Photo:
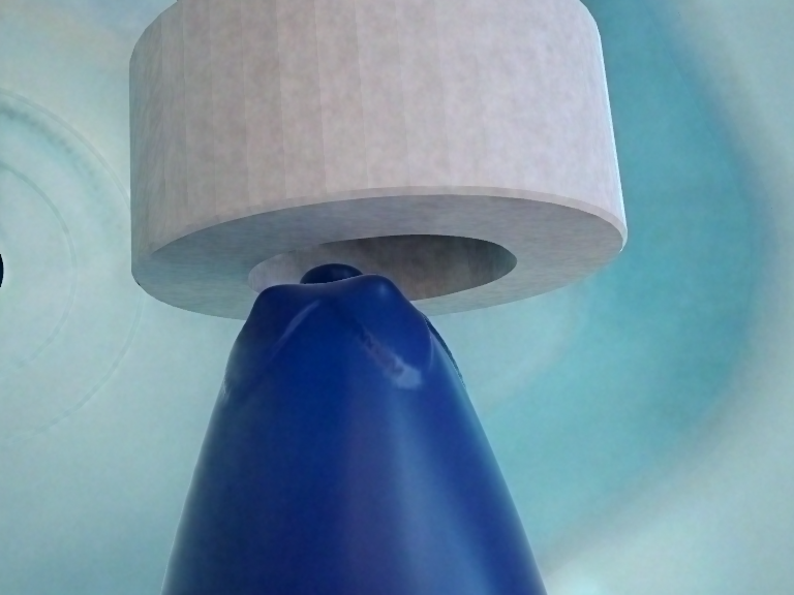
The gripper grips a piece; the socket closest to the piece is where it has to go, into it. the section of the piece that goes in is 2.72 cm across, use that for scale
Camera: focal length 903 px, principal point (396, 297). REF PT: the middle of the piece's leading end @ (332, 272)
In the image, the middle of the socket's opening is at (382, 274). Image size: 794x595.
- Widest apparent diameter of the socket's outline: 270 px
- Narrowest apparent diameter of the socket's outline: 67 px
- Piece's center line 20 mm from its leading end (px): (344, 457)
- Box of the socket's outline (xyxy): [247, 234, 517, 304]
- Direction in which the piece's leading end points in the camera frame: [-0.09, -0.89, 0.45]
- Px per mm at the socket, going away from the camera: 2.3
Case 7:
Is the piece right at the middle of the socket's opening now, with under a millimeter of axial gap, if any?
Yes
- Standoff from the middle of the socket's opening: 0.4 mm
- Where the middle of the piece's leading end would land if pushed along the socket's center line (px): (332, 268)
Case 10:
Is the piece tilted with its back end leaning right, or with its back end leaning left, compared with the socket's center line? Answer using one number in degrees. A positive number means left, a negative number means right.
0
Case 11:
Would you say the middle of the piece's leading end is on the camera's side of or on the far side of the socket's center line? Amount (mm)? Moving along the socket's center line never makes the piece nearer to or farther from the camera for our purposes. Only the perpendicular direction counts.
3.9 mm to the camera's side
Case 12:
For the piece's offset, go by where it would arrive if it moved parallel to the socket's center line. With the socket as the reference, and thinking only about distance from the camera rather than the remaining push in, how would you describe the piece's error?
Closer to the camera than the target
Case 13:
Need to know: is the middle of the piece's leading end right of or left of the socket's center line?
Left
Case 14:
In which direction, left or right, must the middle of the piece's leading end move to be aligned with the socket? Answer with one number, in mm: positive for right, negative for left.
5.3
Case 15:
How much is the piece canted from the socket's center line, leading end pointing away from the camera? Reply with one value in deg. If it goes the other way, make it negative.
14
